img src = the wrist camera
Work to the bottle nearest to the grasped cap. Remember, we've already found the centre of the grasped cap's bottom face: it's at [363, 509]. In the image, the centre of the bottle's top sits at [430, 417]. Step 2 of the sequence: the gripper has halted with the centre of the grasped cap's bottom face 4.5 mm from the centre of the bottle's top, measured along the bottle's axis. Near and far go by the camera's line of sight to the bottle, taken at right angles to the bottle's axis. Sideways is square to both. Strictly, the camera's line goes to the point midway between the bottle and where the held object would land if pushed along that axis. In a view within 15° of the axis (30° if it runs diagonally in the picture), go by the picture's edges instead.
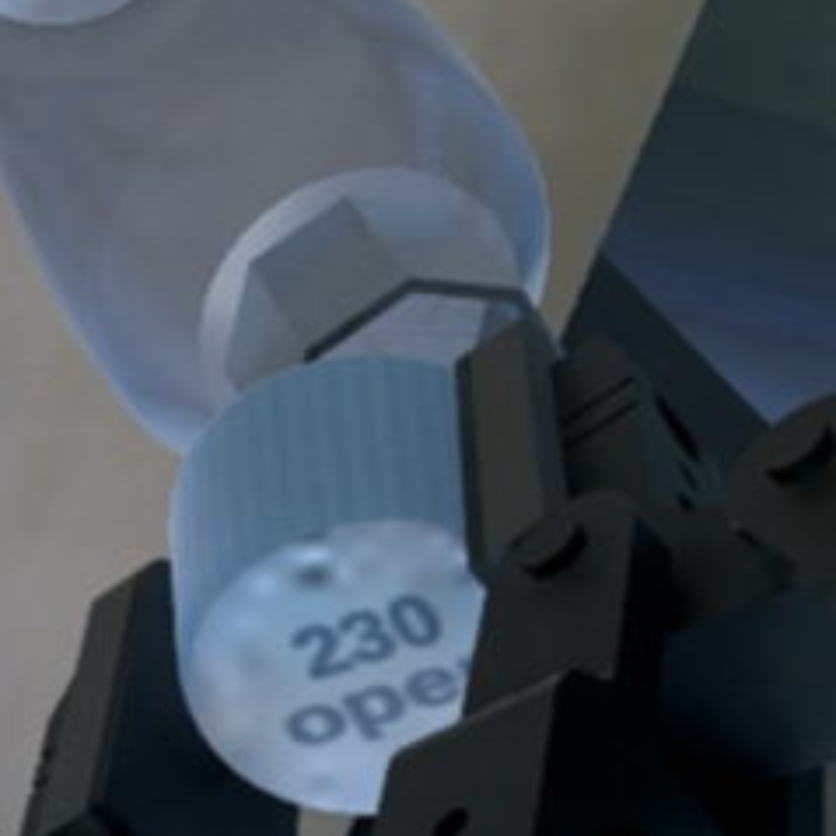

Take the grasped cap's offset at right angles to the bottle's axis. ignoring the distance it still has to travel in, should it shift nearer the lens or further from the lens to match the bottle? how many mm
nearer the lens, 1 mm

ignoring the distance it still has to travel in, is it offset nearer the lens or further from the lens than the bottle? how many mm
further from the lens, 1 mm

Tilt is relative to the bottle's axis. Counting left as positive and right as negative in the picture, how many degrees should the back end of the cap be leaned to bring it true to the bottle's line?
-15°

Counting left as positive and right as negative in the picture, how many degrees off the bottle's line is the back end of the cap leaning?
15°

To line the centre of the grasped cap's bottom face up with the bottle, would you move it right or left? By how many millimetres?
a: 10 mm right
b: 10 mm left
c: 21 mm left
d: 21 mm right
a
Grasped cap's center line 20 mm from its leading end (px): [381, 656]
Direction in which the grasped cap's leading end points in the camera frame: [-0.12, -0.58, 0.81]
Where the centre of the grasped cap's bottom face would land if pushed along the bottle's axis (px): [347, 484]
